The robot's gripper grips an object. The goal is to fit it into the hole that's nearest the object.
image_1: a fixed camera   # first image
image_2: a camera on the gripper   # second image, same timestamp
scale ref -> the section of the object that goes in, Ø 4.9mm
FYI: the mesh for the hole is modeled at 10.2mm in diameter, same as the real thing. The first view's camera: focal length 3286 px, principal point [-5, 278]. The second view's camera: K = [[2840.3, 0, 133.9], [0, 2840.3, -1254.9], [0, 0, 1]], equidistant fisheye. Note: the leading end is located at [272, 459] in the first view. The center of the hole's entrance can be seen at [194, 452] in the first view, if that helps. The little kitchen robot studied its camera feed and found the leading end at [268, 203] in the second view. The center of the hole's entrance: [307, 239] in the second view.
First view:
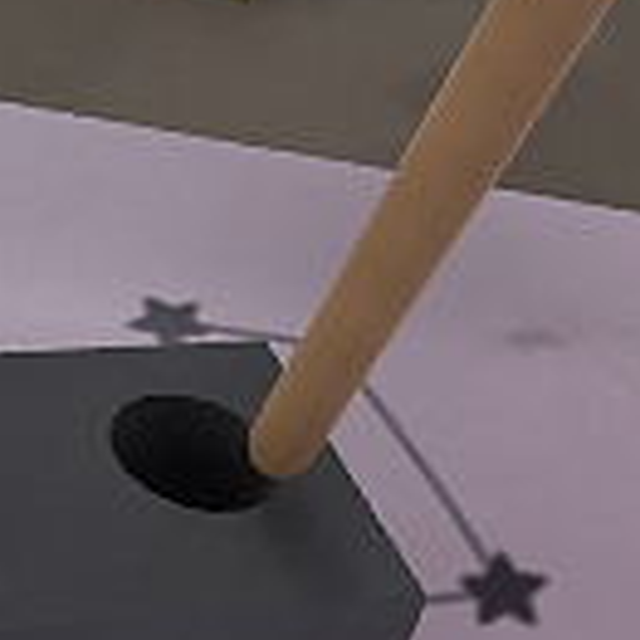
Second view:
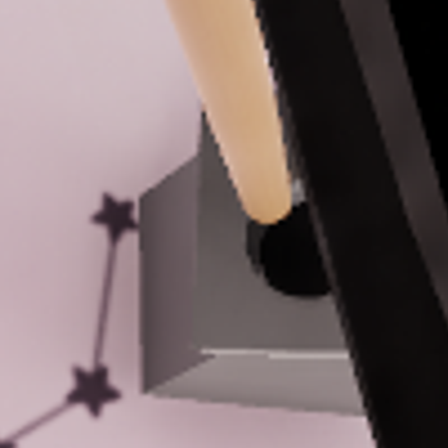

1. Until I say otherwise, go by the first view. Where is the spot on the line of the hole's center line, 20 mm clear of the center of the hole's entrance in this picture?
[295, 179]
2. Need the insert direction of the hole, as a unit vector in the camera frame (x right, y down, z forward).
[-0.24, 0.78, 0.58]
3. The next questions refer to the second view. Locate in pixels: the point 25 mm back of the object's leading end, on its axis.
[246, 129]
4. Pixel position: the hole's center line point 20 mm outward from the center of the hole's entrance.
[300, 226]
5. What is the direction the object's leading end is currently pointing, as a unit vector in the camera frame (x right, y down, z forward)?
[0.11, 0.68, 0.73]
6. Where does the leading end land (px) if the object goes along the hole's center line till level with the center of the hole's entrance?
[269, 205]
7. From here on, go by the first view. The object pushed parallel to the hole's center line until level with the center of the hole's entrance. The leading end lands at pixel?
[263, 482]
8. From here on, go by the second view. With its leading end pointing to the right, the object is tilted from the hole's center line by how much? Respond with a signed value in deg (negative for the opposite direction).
1
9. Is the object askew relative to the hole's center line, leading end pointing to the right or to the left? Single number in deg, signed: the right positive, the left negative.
1
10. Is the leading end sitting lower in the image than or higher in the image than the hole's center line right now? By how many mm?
3 mm higher
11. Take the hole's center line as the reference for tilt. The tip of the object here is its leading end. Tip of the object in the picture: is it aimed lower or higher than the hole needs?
lower
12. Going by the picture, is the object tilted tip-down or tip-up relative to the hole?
tip-down
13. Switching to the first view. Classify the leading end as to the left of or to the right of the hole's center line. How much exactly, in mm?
4 mm right
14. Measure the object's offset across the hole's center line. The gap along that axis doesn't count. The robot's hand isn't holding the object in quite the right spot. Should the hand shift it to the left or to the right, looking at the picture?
It should shift it to the left.
